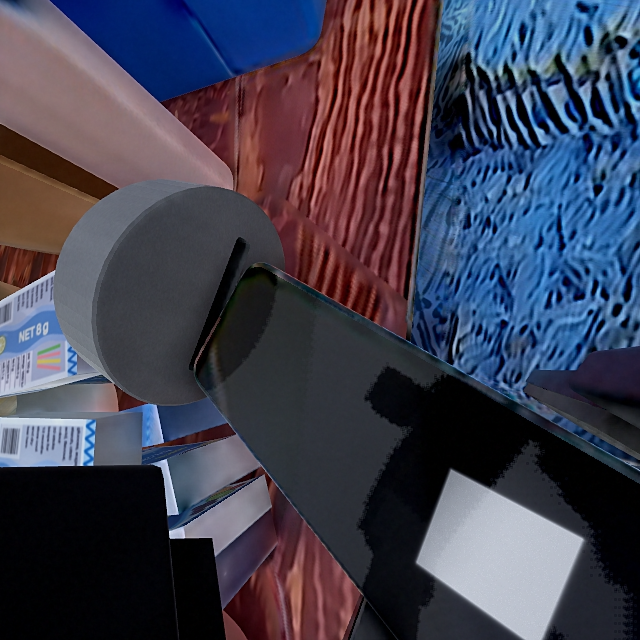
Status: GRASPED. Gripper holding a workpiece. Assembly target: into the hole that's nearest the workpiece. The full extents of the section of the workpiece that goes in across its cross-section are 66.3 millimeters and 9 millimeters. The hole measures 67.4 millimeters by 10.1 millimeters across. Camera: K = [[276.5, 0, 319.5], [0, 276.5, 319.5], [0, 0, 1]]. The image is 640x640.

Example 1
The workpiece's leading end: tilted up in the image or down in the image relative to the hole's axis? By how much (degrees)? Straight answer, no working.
up, 13°
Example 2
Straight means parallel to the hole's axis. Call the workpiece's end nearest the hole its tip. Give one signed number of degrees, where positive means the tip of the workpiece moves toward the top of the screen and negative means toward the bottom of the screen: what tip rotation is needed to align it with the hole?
-13
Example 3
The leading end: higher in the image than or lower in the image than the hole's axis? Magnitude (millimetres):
lower, 4 mm
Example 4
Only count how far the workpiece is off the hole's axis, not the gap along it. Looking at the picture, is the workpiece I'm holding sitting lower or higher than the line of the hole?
lower
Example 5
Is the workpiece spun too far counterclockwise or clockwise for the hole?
Counterclockwise
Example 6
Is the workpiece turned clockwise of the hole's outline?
No.
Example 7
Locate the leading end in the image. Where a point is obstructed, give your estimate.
(224, 316)
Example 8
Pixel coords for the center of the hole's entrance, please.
(220, 305)
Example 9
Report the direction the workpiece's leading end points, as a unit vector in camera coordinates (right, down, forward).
[-0.74, -0.52, 0.42]
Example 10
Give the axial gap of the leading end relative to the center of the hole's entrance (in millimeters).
6 mm
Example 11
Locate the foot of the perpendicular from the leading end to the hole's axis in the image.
(229, 308)
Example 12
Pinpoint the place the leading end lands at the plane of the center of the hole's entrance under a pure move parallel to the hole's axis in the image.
(215, 312)
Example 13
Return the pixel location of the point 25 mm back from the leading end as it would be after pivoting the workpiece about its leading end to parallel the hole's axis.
(265, 334)
